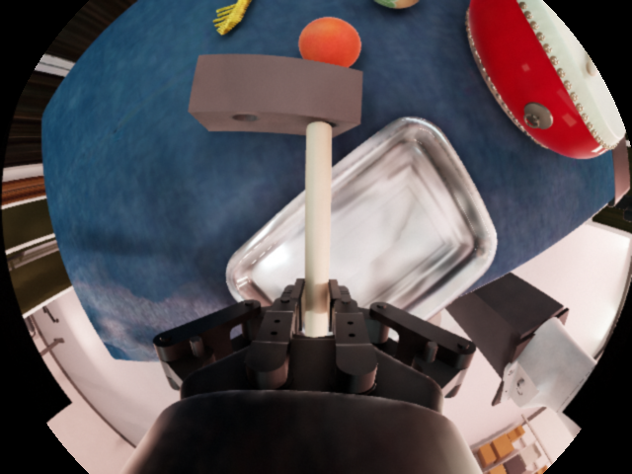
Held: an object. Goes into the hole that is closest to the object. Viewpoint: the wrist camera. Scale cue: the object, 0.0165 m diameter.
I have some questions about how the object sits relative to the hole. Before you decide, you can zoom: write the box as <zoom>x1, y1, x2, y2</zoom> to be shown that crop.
<zoom>230, 90, 360, 220</zoom>
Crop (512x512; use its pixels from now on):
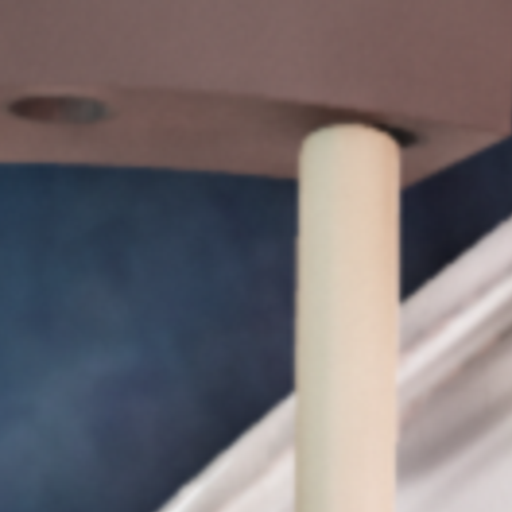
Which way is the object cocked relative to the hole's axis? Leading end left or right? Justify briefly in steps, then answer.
Leading end at (349, 134)
50 mm back along its center line: (345, 425)
If it were straight, that would be at (328, 424)
The difference has a component of 17.6 px right
At about 6.02 px/mm, that's 17.6 / 6.02 = 2.9 mm
Its tail end leans asin(2.9 / 50) = 3° that way, so its leading end points left
So: Left
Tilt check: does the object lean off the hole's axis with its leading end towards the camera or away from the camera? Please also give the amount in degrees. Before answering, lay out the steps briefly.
If it were straight, the object would be seen about 75° from end-on
It's seen about 70° from end-on
Its tail end leans 75 - 70 = 5° towards the camera, so its leading end points away from the camera
So: Away, 5°
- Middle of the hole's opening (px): (370, 136)
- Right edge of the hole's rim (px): (419, 140)
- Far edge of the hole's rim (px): (368, 147)
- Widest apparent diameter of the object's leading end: 88 px
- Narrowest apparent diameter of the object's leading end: 29 px
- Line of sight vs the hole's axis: 75°
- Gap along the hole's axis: 2.3 mm
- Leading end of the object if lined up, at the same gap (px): (369, 148)
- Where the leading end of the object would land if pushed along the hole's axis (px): (350, 121)
